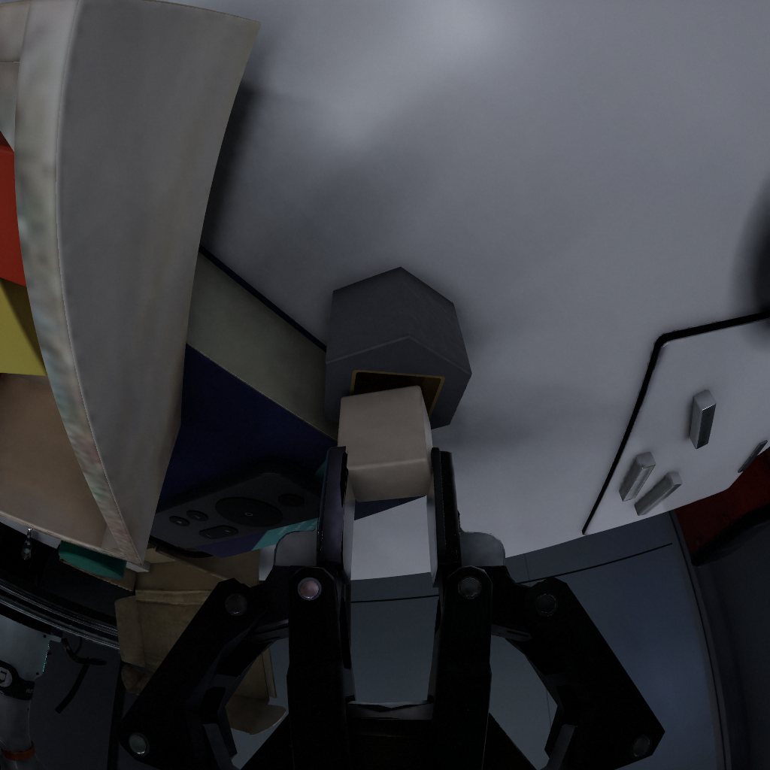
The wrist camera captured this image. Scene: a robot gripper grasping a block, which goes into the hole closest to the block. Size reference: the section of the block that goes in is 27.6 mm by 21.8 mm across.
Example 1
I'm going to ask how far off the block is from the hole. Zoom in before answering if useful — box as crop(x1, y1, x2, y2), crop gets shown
crop(260, 320, 470, 530)
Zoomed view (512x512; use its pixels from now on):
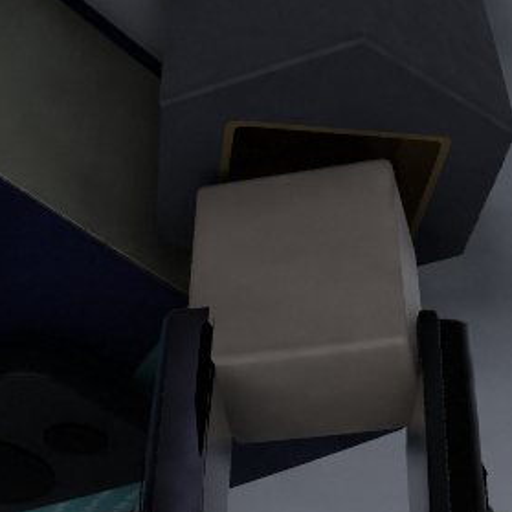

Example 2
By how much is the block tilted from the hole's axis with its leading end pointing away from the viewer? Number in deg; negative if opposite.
1.0

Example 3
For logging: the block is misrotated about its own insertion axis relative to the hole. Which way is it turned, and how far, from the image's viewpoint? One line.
counterclockwise 22.8 degrees

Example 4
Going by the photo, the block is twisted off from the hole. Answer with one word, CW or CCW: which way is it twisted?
CCW
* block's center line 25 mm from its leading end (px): [306, 372]
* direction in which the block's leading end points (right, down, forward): [0.02, -0.73, 0.68]
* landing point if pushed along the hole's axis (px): [309, 196]

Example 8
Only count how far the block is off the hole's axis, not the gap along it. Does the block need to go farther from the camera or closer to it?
Closer to the camera, by 1.6 mm.

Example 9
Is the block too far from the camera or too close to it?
Too far from the camera, by 1.6 mm.

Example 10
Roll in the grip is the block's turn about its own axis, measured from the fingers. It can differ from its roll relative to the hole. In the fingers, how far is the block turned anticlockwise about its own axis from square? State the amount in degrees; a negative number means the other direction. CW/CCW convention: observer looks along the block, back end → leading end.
12.7
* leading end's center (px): [310, 220]

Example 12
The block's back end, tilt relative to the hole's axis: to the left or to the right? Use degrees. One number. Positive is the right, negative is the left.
-3.1

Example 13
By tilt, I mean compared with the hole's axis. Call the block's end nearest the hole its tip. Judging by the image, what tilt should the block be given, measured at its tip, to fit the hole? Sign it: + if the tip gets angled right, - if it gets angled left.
-3.1°

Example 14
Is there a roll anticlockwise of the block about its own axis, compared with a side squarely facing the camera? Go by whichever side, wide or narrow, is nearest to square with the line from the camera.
yes
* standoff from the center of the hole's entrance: 0.0043 m
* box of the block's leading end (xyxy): [195, 154, 416, 276]
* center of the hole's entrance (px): [326, 188]
